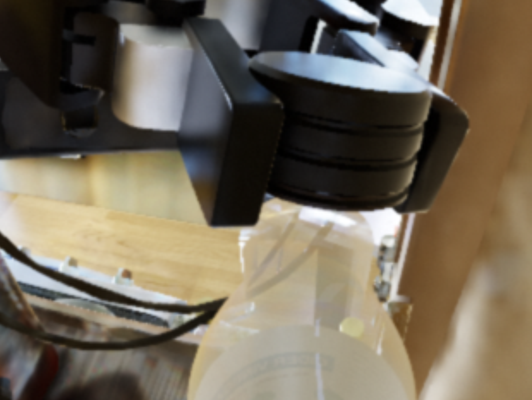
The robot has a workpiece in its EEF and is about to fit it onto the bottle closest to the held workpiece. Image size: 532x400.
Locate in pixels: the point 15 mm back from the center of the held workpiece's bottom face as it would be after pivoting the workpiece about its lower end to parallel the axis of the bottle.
(327, 97)
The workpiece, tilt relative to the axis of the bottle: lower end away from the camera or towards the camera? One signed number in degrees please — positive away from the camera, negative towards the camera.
-18
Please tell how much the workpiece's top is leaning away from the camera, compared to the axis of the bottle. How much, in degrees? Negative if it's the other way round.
+18
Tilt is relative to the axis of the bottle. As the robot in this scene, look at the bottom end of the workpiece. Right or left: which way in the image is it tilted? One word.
left
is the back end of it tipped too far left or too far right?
right
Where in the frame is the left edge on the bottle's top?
(239, 233)
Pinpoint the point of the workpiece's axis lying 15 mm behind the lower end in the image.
(337, 87)
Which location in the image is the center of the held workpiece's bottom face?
(322, 174)
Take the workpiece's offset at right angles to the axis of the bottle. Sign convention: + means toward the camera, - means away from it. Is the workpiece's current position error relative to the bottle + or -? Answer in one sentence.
The error is -.
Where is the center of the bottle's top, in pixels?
(307, 237)
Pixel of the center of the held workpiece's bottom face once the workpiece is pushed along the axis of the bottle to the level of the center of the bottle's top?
(318, 233)
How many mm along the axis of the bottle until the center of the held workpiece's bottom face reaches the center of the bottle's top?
14.3 mm
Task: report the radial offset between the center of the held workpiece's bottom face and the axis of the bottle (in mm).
2.3 mm
